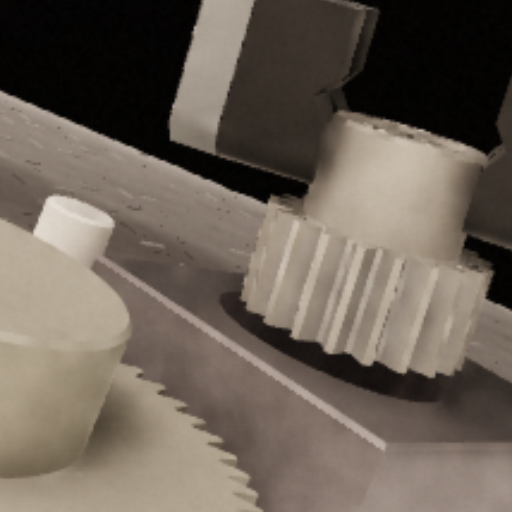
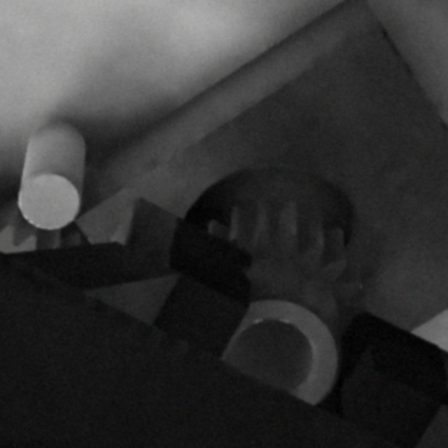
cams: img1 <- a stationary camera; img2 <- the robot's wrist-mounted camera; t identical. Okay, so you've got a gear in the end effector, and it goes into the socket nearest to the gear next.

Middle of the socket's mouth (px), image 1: (330, 343)
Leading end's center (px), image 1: (349, 329)
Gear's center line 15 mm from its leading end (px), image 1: (394, 187)
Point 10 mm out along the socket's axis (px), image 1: (368, 255)
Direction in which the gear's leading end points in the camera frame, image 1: [-0.26, 0.95, 0.16]
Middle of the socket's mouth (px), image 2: (271, 254)
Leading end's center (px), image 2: (272, 284)
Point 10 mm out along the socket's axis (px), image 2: (278, 288)
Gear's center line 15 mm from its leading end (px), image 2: (271, 338)
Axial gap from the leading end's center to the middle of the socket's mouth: 2.8 mm
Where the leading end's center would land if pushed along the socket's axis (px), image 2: (270, 275)
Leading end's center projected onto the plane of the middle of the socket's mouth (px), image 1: (338, 354)

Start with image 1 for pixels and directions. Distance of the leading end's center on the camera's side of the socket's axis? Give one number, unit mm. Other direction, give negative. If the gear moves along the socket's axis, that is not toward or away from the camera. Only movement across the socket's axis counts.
+2.7

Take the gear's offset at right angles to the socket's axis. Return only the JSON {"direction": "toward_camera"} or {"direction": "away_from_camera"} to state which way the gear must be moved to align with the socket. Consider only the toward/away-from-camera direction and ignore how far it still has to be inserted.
{"direction": "away_from_camera"}

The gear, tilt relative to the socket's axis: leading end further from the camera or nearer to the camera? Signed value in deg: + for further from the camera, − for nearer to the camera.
+2

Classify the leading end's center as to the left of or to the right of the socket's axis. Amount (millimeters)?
1.1 mm right

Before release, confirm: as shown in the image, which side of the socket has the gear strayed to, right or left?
Right

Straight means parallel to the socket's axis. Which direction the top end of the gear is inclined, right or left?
It is inclined to the left.

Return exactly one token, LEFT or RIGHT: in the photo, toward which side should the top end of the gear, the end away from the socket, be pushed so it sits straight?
RIGHT

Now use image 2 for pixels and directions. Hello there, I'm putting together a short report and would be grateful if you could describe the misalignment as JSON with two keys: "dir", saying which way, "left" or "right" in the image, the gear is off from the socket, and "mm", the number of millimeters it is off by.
{"dir": "left", "mm": 0.7}

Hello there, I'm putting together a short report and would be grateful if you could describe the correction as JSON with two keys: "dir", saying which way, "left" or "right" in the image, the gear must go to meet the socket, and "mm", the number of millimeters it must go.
{"dir": "right", "mm": 0.7}
